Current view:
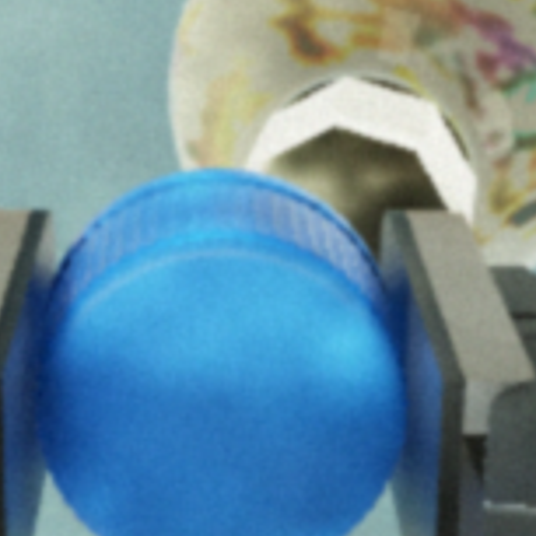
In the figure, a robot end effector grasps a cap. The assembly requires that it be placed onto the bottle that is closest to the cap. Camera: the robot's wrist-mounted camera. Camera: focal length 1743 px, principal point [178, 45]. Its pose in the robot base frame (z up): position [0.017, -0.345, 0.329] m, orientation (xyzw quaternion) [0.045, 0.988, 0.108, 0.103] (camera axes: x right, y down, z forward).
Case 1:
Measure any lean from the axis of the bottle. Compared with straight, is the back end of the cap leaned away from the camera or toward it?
Toward the camera
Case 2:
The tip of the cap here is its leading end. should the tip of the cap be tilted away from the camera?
no
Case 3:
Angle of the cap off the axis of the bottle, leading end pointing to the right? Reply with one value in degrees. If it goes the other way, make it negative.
-10
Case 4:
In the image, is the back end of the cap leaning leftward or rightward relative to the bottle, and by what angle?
Rightward, 10°
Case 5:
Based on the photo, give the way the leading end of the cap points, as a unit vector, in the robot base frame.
[0.19, 0.01, -0.98]
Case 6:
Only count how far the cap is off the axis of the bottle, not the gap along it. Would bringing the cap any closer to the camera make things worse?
No
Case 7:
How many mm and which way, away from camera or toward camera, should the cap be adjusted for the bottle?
3.1 mm toward the camera.
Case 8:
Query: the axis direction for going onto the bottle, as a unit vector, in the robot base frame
[0.00, 0.00, -1.00]
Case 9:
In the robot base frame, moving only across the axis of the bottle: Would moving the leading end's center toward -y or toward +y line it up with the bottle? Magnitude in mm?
0.5 mm +y
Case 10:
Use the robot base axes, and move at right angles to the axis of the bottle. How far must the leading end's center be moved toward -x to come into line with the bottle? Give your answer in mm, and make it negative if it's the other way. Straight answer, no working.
8.4
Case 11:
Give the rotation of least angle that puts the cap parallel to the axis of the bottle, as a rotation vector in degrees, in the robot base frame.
[-1, 11, 0]
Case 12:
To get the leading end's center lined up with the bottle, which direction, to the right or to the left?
Right
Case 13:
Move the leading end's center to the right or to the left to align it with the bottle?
Right
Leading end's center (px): [217, 334]
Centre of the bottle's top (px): [346, 229]
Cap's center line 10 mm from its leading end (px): [219, 377]
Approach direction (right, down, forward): [0.19, -0.22, 0.96]
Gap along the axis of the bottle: 28.8 mm
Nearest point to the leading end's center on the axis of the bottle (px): [312, 336]
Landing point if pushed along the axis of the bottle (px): [265, 228]
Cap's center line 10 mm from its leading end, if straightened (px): [196, 380]
